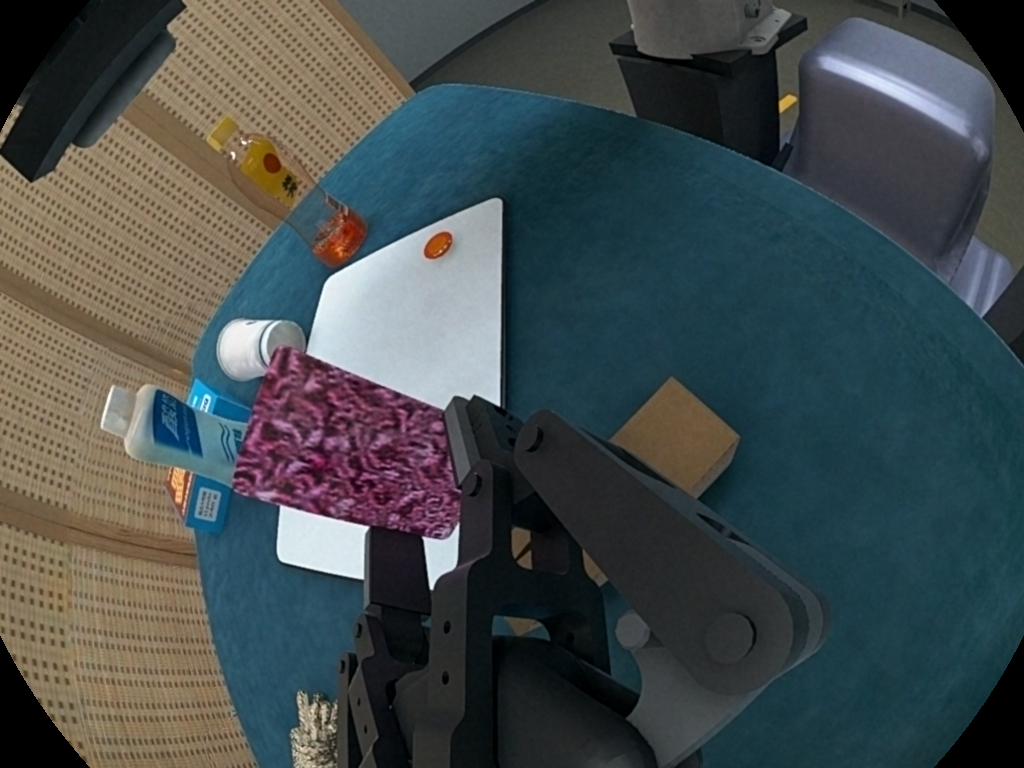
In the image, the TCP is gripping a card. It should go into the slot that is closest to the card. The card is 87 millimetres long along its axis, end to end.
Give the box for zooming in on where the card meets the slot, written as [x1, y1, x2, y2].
[100, 178, 690, 768]
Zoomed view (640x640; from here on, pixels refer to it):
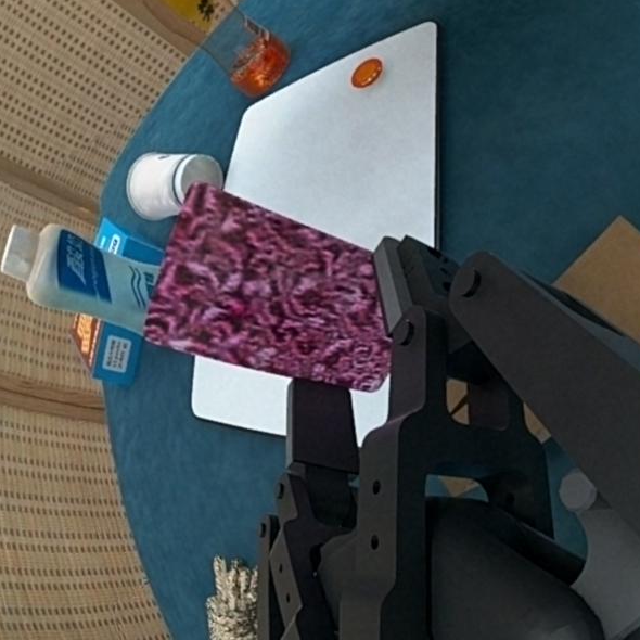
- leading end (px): (414, 341)
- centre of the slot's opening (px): (501, 366)
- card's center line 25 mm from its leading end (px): (352, 326)
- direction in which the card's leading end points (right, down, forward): [0.75, 0.35, 0.57]
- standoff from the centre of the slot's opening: 14 mm
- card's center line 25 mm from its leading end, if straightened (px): (372, 330)
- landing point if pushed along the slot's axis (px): (433, 346)
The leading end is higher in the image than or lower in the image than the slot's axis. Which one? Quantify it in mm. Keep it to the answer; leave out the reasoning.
2 mm higher
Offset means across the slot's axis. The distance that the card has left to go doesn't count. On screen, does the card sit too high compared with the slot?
Yes
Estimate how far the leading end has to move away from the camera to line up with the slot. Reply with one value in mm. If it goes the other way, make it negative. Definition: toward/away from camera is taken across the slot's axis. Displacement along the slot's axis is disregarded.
-28
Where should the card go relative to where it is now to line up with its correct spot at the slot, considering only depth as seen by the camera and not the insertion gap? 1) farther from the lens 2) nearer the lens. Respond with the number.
2
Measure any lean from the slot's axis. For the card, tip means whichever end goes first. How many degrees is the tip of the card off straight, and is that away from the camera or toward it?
23°, toward the camera
